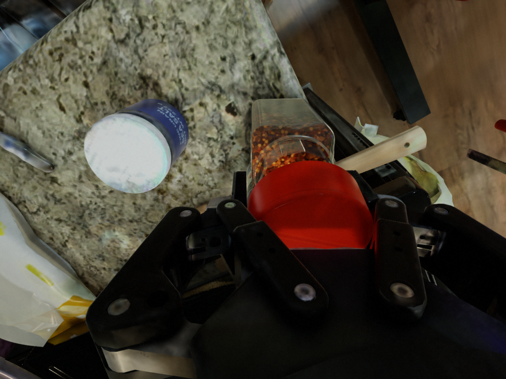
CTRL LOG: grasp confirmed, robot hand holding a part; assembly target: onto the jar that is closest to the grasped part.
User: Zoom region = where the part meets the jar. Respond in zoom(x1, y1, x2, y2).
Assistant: zoom(200, 130, 430, 360)
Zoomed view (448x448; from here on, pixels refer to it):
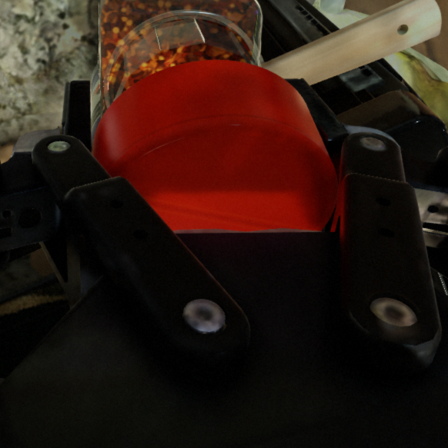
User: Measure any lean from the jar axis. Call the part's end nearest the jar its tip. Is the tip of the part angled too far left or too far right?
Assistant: Too far right
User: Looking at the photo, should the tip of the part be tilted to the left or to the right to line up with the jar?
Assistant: To the left.
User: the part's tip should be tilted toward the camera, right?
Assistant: no
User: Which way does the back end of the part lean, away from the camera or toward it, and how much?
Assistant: Away from the camera, 11.3 degrees.
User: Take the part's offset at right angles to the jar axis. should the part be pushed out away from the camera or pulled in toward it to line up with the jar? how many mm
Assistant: pushed out away from the camera, 6 mm
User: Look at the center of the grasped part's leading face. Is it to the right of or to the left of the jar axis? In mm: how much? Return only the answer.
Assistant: 0 mm
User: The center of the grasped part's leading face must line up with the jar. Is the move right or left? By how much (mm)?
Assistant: 0 mm
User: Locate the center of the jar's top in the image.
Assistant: (191, 115)
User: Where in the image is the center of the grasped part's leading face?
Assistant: (200, 149)
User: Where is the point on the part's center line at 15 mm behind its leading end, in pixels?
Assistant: (209, 192)
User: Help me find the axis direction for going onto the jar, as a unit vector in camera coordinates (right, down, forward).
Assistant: [0.00, -0.48, 0.88]
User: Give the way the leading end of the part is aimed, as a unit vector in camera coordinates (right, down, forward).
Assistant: [-0.01, -0.65, 0.76]
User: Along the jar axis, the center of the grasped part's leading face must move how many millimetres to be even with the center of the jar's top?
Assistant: 28 mm
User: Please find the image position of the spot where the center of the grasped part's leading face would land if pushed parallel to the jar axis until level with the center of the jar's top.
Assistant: (185, 100)
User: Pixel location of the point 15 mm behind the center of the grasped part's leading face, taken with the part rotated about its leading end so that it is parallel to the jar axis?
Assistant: (210, 182)
